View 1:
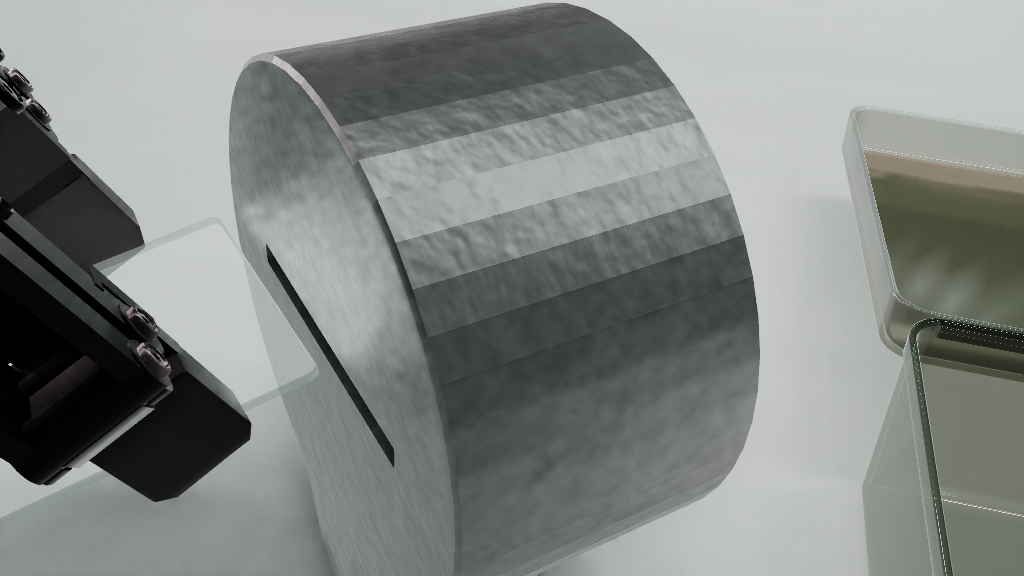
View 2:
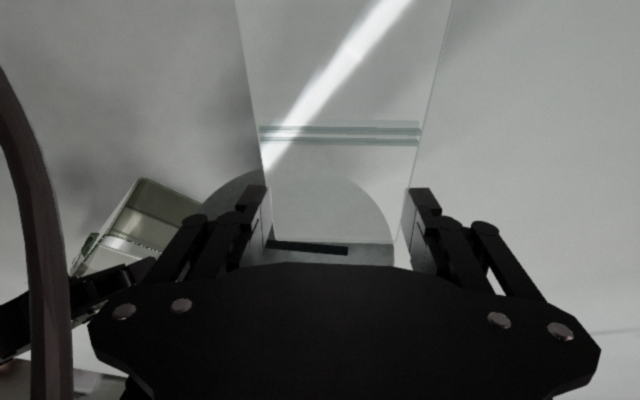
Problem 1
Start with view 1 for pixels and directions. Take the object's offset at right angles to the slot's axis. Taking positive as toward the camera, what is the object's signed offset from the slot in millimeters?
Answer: -17.4 mm

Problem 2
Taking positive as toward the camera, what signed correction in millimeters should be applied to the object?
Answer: +17.4 mm

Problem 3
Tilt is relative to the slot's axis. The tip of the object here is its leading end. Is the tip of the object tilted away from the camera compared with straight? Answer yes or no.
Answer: no

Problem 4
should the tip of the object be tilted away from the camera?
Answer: yes

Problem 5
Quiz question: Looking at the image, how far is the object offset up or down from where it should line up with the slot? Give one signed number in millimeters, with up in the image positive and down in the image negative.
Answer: +12.1 mm

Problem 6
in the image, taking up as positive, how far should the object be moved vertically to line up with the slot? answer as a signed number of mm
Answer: -12.1 mm

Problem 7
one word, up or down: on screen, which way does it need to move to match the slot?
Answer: down

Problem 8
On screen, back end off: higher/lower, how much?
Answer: Lower, 8°
